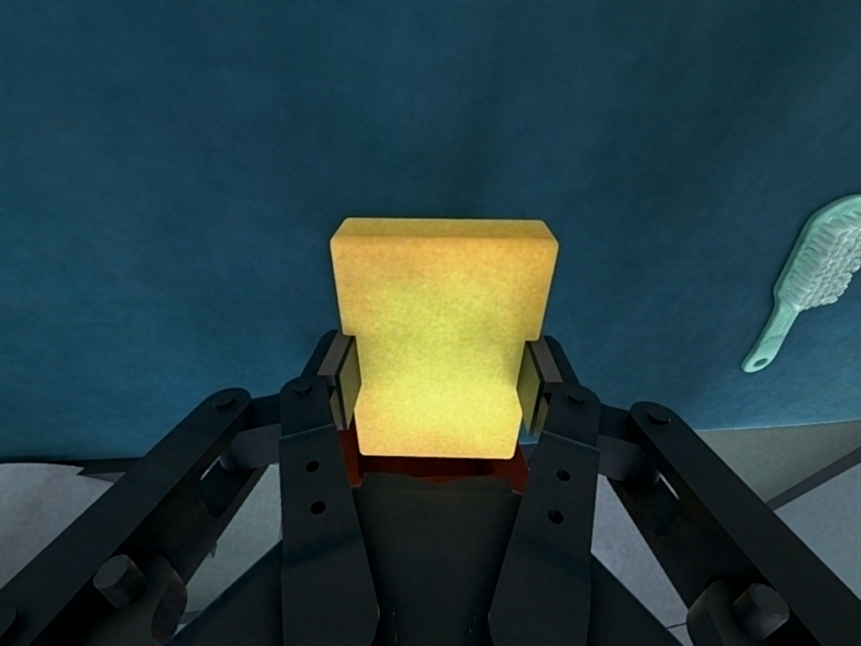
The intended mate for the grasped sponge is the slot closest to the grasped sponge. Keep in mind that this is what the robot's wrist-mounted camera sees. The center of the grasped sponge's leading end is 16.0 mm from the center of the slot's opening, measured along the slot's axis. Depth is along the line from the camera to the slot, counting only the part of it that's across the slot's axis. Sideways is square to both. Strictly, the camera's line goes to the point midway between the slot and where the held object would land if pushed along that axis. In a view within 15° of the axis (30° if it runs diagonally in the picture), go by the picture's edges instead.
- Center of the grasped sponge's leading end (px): (436, 439)
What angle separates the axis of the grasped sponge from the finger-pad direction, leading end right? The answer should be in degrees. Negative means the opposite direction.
1
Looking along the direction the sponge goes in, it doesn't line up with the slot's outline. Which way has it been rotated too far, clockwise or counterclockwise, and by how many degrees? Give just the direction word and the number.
clockwise 13
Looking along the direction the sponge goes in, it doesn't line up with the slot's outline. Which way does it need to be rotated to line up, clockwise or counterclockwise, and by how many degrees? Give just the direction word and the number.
counterclockwise 13
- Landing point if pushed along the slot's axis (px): (426, 457)
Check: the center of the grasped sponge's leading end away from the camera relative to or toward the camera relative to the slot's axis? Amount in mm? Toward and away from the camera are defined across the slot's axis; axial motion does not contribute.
Toward, 1.2 mm
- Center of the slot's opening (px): (427, 455)
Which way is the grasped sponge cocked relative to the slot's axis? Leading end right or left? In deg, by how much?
Right, 18°
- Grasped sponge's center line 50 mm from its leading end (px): (436, 354)
